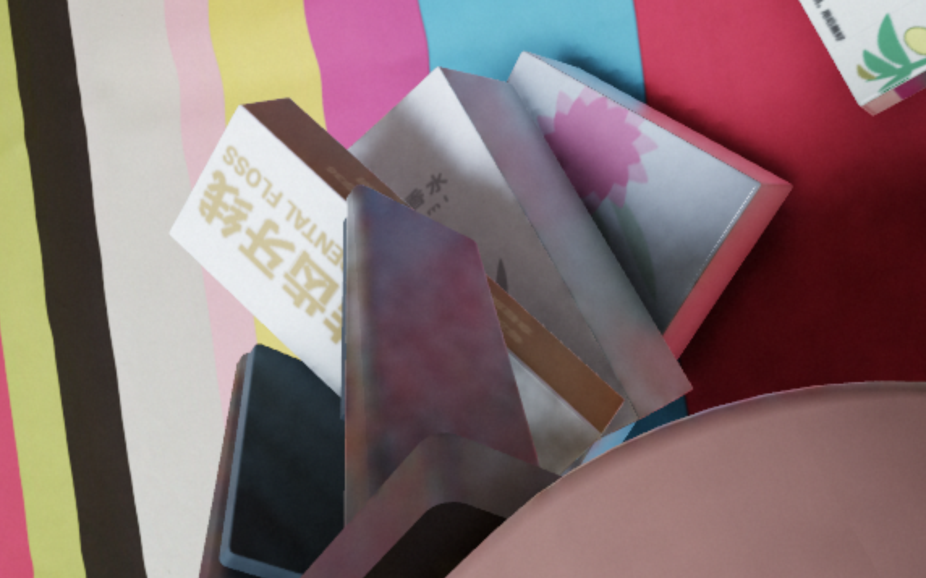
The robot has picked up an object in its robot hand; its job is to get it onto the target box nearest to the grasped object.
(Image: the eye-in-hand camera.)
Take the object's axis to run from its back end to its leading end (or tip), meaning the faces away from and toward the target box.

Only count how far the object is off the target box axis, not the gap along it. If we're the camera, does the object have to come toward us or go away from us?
away from us
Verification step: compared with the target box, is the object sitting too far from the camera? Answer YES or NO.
NO
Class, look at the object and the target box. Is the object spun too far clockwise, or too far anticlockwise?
anticlockwise
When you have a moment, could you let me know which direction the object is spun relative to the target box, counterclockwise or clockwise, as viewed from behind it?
Counterclockwise
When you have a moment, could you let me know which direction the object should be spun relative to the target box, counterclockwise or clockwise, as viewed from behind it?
Clockwise
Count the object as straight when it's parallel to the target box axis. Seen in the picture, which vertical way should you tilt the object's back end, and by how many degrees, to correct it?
Up, 12.6°
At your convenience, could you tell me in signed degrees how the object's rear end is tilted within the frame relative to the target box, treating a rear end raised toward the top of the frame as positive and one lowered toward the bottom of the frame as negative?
-12.6°
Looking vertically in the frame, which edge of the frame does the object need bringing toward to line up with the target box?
The top edge
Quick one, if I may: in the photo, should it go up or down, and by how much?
Up, 2 mm
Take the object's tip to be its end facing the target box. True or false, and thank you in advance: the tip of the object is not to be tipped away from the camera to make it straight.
True
